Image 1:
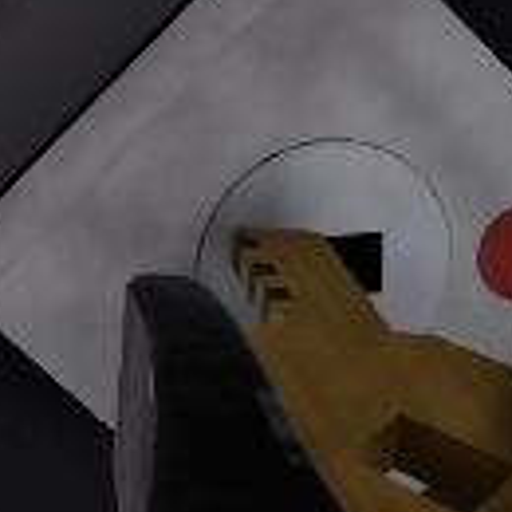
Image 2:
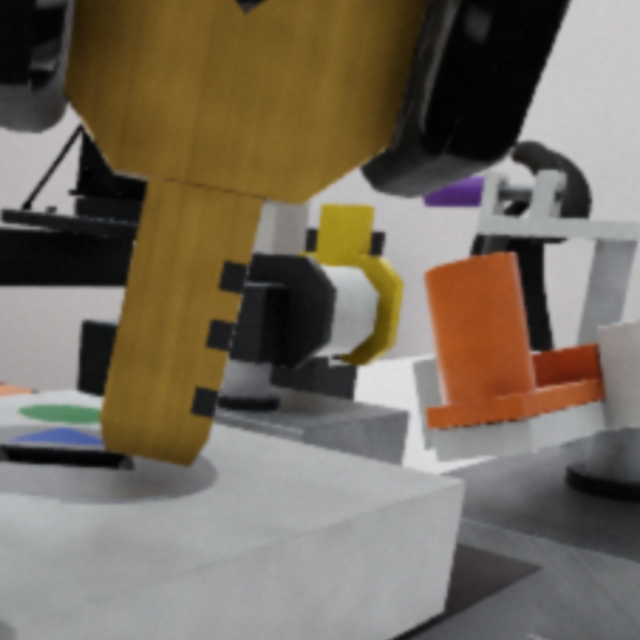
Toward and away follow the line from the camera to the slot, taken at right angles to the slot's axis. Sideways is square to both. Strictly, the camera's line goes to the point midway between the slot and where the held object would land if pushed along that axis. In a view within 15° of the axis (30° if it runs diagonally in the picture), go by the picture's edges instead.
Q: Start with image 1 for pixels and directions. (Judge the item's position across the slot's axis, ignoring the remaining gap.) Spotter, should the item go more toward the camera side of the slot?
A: No
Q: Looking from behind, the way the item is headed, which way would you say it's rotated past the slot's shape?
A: Clockwise.
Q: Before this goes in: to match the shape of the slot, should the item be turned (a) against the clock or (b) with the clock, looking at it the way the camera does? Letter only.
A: a
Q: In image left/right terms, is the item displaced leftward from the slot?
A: Yes
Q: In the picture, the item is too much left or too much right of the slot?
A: Too much left
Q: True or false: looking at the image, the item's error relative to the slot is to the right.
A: False
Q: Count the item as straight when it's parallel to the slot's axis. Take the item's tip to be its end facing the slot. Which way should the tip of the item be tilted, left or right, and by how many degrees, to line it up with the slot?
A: Left, 6 degrees
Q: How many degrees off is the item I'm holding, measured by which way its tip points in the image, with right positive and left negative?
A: 6°
